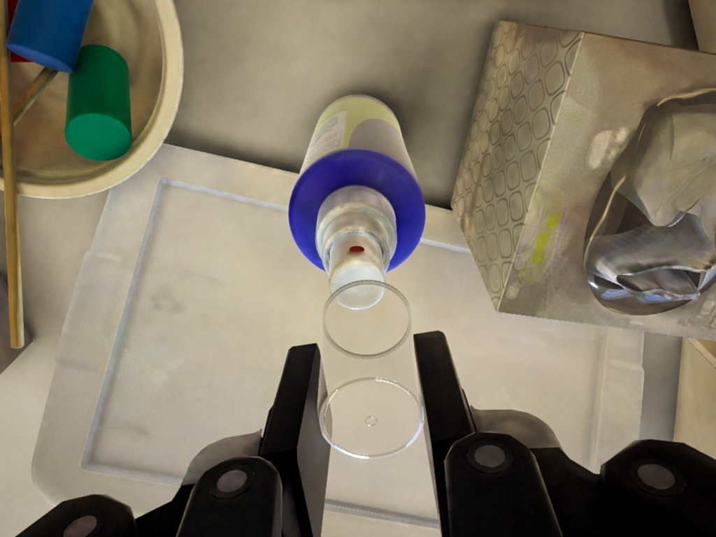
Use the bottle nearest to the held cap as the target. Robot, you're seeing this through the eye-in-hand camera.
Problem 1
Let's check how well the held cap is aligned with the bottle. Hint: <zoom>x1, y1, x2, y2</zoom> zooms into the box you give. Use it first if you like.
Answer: <zoom>250, 250, 500, 500</zoom>
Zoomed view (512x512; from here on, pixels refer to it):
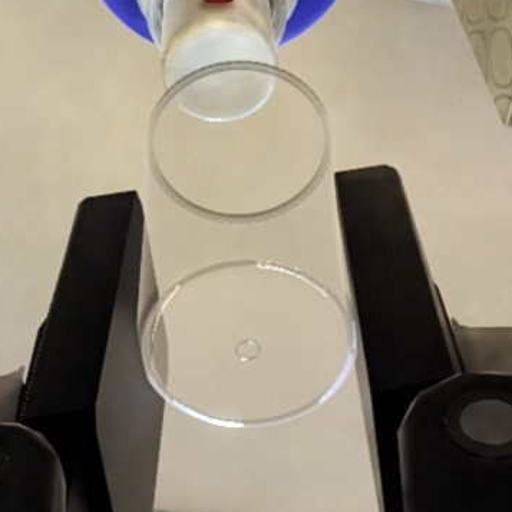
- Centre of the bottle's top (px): (219, 73)
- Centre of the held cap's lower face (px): (239, 143)
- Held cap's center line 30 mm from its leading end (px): (246, 301)
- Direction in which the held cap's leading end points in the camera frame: [-0.01, -0.44, 0.90]
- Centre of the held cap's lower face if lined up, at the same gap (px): (219, 129)
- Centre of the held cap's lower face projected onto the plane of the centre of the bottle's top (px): (237, 85)
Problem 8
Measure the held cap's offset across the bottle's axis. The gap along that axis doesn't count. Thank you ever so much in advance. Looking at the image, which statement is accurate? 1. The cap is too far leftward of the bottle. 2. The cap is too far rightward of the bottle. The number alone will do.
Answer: 2
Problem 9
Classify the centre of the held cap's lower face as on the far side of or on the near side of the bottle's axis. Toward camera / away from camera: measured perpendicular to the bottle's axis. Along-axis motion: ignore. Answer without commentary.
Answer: Far side
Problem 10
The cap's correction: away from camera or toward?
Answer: Toward the camera.
